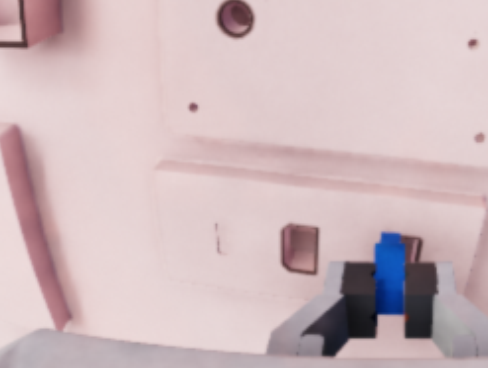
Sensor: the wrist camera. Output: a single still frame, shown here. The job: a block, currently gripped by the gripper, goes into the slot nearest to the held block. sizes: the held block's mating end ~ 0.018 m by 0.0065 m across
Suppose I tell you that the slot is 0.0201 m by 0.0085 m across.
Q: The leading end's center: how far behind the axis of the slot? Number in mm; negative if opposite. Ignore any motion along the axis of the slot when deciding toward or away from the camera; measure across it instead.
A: -9.6
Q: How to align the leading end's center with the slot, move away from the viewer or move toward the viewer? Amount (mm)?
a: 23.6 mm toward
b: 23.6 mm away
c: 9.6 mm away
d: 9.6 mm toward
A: c
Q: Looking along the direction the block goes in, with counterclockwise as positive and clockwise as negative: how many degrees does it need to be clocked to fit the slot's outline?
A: -8°
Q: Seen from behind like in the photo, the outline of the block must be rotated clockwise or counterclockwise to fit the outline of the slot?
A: clockwise
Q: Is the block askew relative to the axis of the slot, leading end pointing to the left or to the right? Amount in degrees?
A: 1° right
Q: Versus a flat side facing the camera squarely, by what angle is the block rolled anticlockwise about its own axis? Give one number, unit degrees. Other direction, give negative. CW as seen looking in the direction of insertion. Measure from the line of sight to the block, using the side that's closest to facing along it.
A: 2
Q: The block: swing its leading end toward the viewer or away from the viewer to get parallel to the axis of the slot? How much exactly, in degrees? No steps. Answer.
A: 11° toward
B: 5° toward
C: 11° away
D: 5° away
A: B
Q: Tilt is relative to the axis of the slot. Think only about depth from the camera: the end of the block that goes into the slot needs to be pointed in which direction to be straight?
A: Toward the camera
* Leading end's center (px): (390, 254)
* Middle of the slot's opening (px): (402, 261)
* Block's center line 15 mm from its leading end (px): (389, 281)
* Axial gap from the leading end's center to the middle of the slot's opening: 8.4 mm
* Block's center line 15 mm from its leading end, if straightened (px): (390, 284)
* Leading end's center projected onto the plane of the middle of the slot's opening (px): (391, 239)
